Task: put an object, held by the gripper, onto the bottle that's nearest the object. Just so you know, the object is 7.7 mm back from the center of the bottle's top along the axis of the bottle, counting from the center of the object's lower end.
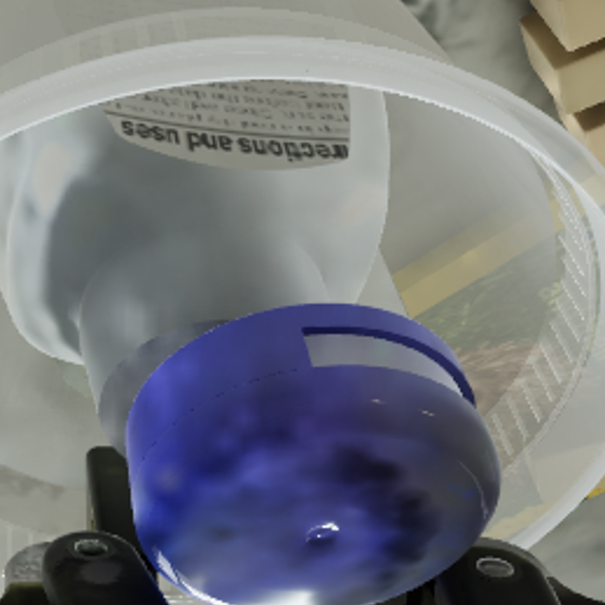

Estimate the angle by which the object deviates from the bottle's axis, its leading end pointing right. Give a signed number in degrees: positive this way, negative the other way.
-0.3
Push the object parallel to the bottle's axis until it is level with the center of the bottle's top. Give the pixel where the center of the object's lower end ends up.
x=281, y=378
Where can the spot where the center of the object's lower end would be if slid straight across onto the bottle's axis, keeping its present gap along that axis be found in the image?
x=226, y=453
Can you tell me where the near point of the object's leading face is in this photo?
x=272, y=306
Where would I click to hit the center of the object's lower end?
x=293, y=425
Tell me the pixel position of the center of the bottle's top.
x=217, y=406
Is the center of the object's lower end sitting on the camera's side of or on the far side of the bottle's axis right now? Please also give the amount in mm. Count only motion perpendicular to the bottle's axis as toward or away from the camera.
2.8 mm to the camera's side
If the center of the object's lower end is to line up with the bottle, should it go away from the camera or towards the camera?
Away
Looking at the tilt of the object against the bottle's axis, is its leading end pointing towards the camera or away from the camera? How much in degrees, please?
1.0° towards
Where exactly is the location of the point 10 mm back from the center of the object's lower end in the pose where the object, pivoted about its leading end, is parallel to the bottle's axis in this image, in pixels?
x=310, y=492
